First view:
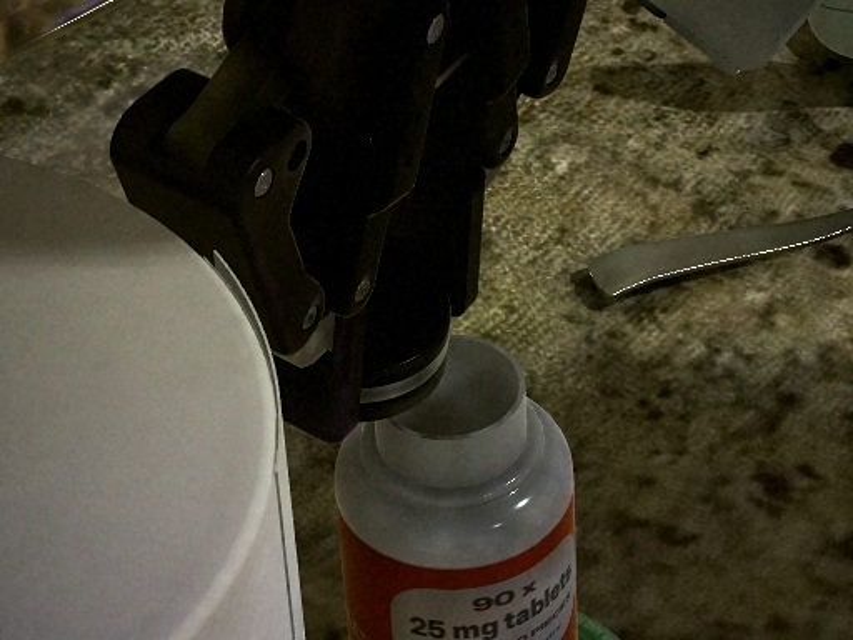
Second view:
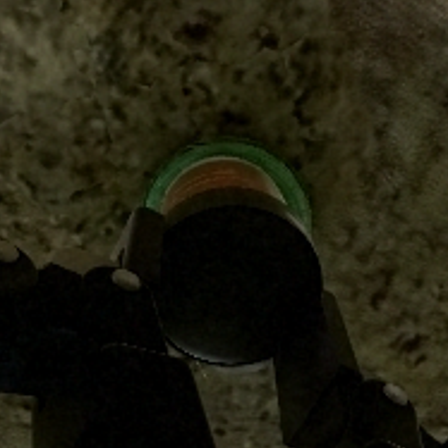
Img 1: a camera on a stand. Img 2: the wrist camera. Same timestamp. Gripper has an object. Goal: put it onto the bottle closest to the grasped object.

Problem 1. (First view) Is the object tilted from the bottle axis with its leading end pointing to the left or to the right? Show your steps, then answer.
Leading end at [348, 354]
10 mm back along its center line: [351, 318]
If it were straight, that would be at [345, 317]
The difference has a component of 5.5 px to the right
At about 4.97 px/mm, that's 5.5 / 4.97 = 1.1 mm
Its tail end leans asin(1.1 / 10) = 6° that way, so its leading end points to the left
=> left

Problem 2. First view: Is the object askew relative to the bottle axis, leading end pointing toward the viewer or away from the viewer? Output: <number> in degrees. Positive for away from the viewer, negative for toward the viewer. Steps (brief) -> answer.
Leading end at [348, 354]
10 mm back along its center line: [351, 318]
If it were straight, that would be at [345, 317]
The difference has a component of 0.9 px toward the viewer
At about 3.35 px/mm, that's 0.9 / 3.35 = 0.3 mm
Its tail end leans asin(0.3 / 10) = 2° that way, so its leading end points away from the viewer
=> 2
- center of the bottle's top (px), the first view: [448, 386]
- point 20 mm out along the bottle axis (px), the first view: [444, 314]
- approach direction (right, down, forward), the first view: [0.05, 0.74, 0.68]
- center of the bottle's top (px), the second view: [239, 321]
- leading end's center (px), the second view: [230, 265]
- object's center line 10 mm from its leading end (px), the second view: [232, 285]
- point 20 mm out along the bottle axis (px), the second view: [244, 356]
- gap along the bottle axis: 11.1 mm
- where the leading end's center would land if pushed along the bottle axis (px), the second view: [228, 251]
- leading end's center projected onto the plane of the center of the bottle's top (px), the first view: [352, 393]

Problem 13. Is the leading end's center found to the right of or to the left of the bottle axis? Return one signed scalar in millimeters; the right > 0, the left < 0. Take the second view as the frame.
-0.2
